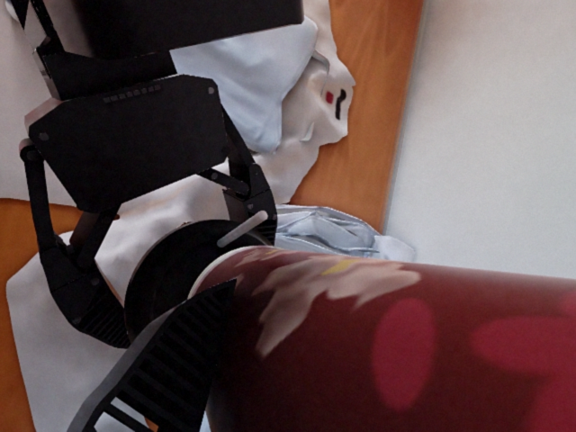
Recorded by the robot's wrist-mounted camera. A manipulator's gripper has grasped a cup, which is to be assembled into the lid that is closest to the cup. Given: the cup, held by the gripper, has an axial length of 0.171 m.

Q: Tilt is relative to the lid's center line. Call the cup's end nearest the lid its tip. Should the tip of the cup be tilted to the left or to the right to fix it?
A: The tip should be tilted to the left.
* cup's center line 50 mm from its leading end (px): (302, 353)
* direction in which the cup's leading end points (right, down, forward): [-0.44, -0.02, 0.90]

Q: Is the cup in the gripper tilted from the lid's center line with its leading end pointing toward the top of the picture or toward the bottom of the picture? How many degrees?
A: up, 1 deg
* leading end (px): (252, 312)
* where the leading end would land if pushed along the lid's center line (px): (233, 301)
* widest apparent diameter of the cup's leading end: 140 px
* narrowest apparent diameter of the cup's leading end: 121 px
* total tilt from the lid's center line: 5 deg
